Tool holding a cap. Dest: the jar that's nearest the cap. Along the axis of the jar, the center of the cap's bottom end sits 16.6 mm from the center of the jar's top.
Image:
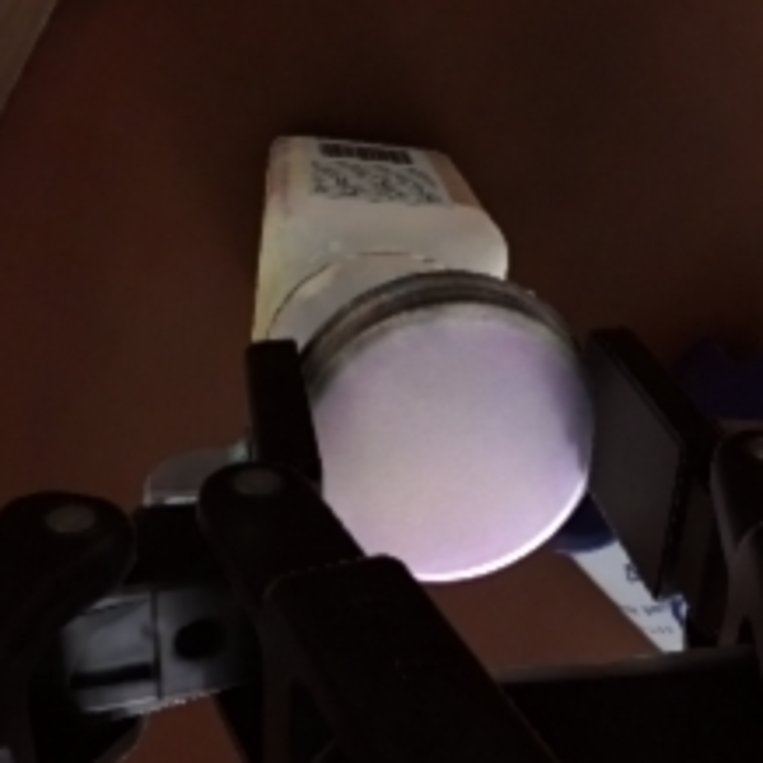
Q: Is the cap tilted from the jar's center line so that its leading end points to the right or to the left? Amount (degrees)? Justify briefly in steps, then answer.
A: Leading end at x=436, y=416
10 mm back along its center line: x=449, y=450
If it were straight, that would be at x=444, y=444
The difference has a component of 3.1 px to the right
At about 7.51 px/mm, that's 3.1 / 7.51 = 0.4 mm
Its back end leans asin(0.4 / 10) = 2° that way, so its leading end points to the left
Answer: Left, 2°
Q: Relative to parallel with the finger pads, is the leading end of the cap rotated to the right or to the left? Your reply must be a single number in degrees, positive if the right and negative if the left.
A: 0
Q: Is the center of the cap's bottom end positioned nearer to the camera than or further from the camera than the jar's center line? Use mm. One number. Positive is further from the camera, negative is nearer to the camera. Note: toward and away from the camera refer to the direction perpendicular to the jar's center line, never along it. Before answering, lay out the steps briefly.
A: Leading end at x=436, y=416, jar at x=387, y=390
Gap along the axis ≈ 16.6 mm
Pushed straight on, it lands at x=423, y=375
Its miss has a component of 4.3 px nearer to the camera
Scale that way ≈ 6.09 px/mm
Offset = 4.3 / 6.09 = 0.7 mm
Answer: -0.7
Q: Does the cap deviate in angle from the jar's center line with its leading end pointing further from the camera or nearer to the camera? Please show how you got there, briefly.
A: If it were straight, the cap would be seen about 23° from end-on
It's seen about 29° from end-on
Its back end leans 29 - 23 = 6° further from the camera, so its leading end points nearer to the camera
Answer: Nearer
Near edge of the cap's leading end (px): x=400, y=273
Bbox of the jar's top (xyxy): [260, 268, 512, 503]
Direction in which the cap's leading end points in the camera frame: [-0.01, -0.33, 0.94]
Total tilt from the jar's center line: 7°
